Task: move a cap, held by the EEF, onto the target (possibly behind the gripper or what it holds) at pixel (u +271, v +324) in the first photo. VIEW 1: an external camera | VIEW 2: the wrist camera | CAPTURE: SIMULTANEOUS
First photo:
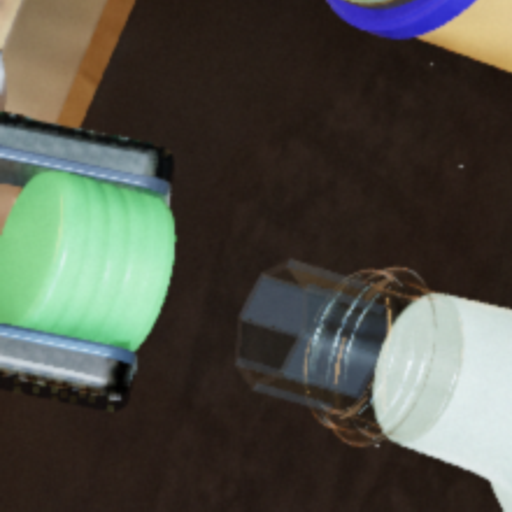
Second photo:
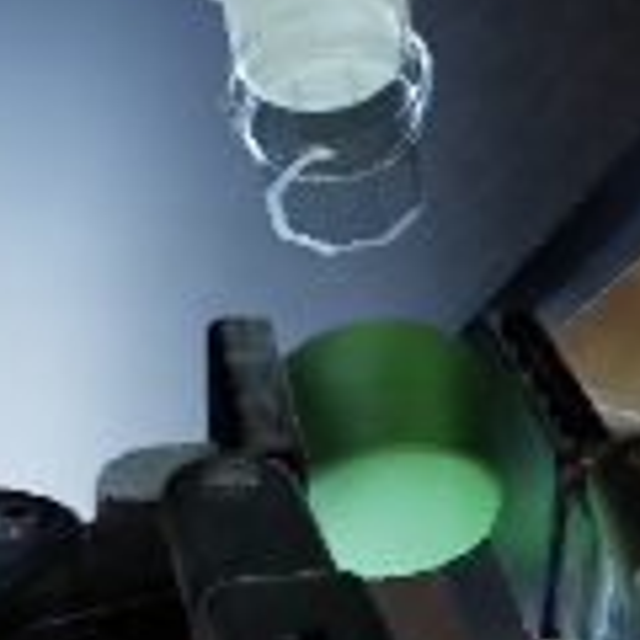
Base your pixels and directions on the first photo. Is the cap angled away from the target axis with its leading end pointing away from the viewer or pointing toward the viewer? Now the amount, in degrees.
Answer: toward, 6°
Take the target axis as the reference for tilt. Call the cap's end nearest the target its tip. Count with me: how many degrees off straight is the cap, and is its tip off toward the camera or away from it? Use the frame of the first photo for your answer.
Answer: 6 degrees, toward the camera.
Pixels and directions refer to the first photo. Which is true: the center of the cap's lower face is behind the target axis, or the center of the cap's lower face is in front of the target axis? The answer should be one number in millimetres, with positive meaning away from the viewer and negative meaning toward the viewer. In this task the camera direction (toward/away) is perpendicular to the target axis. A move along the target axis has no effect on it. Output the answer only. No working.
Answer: -3
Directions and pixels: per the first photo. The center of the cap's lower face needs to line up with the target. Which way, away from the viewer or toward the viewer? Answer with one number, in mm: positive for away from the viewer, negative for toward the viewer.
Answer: 3
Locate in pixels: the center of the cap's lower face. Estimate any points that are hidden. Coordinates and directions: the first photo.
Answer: (136, 278)
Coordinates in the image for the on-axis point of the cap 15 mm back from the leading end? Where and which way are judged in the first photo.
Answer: (42, 253)
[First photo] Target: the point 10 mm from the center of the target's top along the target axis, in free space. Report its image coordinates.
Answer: (215, 307)
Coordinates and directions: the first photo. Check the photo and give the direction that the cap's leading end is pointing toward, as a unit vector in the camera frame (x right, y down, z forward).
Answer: [0.83, 0.27, 0.48]
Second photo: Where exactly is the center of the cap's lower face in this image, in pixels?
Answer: (372, 390)
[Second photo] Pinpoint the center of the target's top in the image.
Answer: (348, 199)
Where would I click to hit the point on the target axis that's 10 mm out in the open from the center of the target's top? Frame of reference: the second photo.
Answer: (358, 262)
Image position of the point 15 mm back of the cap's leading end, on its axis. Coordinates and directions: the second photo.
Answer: (389, 497)
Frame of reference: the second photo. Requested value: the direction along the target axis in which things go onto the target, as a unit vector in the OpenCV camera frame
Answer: [-0.05, -0.78, 0.62]
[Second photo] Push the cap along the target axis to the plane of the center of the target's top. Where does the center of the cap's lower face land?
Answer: (346, 217)
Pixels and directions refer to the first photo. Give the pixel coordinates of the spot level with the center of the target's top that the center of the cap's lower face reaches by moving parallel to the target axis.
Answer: (283, 322)
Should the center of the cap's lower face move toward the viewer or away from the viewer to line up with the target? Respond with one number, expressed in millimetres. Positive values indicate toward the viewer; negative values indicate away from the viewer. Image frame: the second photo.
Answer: 3
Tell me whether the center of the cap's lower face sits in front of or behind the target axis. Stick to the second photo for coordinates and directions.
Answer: behind
